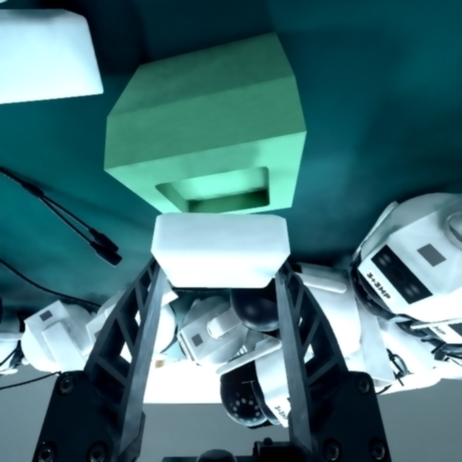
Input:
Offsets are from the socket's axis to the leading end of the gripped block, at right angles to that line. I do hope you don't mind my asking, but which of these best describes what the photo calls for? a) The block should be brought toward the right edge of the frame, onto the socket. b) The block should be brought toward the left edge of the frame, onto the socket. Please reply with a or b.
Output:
a

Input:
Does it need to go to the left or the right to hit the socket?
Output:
right

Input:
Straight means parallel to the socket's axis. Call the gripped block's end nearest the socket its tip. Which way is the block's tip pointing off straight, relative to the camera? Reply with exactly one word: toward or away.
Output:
away

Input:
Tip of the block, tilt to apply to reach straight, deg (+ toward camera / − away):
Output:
12°

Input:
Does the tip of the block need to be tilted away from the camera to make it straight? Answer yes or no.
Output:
no

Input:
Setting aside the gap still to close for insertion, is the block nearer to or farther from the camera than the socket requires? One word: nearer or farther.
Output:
nearer

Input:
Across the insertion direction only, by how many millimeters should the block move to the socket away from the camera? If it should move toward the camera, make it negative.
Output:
+12 mm

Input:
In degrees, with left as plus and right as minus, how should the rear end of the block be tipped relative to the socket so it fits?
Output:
-5°

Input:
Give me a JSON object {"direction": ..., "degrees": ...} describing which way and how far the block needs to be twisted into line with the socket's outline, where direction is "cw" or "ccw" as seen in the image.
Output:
{"direction": "ccw", "degrees": 14}
